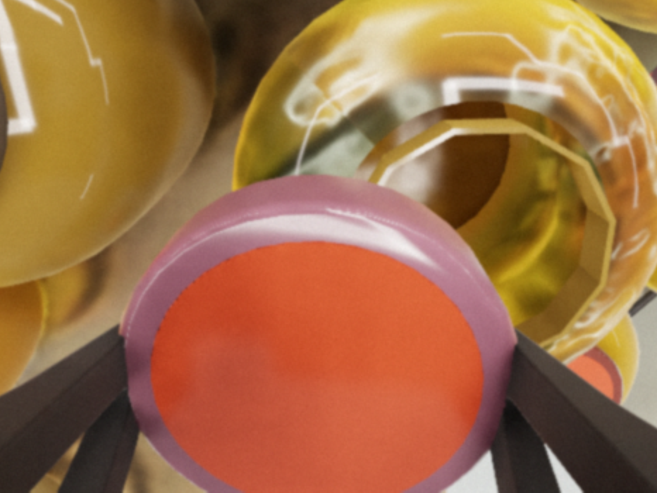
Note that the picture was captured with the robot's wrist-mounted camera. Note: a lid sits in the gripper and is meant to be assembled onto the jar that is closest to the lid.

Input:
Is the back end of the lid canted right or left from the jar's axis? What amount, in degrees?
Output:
Left, 2°
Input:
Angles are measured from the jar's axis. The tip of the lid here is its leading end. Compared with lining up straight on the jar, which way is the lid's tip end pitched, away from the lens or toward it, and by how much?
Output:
Toward the lens, 4°
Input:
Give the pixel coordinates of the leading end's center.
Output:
x=318, y=341
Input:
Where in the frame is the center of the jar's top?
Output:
x=480, y=256
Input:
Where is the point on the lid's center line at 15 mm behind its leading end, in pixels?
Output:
x=315, y=390
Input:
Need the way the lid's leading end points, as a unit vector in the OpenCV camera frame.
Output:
[0.04, -0.40, 0.92]
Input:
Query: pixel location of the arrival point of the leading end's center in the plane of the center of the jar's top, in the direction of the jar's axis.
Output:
x=319, y=292
